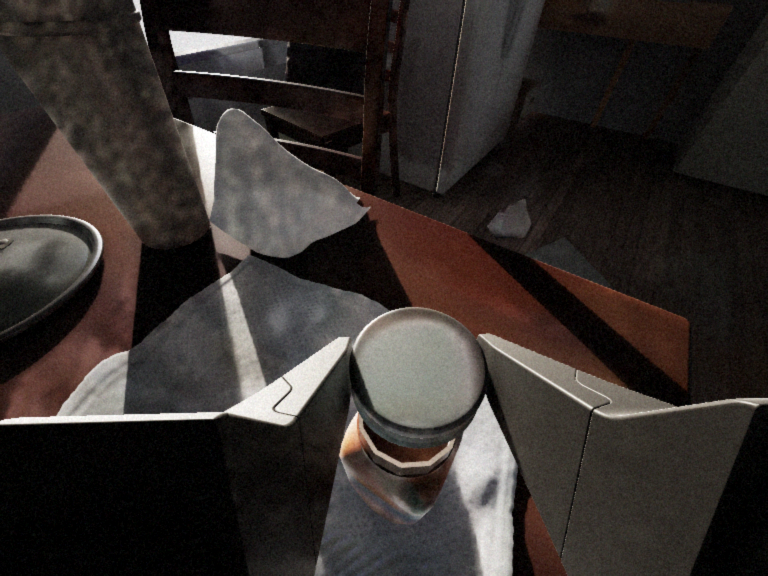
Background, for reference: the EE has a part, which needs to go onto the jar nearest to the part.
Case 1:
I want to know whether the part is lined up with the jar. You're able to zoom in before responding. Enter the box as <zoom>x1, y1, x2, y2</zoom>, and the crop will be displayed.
<zoom>260, 250, 500, 490</zoom>
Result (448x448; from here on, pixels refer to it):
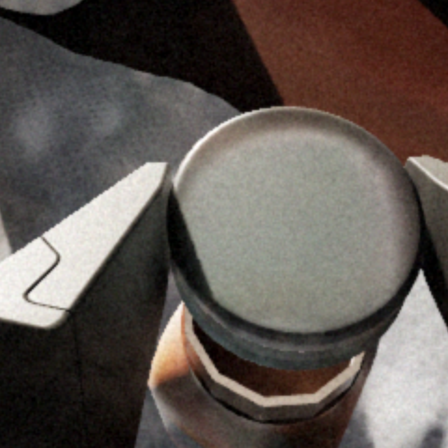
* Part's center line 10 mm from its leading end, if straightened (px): (295, 213)
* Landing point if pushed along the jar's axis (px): (282, 279)
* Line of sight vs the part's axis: 25.5°
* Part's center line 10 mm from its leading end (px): (294, 215)
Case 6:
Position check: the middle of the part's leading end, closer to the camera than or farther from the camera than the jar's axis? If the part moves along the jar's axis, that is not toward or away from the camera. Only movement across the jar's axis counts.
Farther
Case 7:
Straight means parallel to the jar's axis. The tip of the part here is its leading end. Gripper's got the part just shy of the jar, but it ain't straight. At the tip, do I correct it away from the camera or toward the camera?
Toward
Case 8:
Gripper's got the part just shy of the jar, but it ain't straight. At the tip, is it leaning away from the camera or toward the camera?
Away
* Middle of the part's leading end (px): (289, 242)
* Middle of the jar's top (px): (277, 302)
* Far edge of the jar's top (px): (294, 220)
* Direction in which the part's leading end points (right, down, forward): [-0.01, 0.65, 0.76]
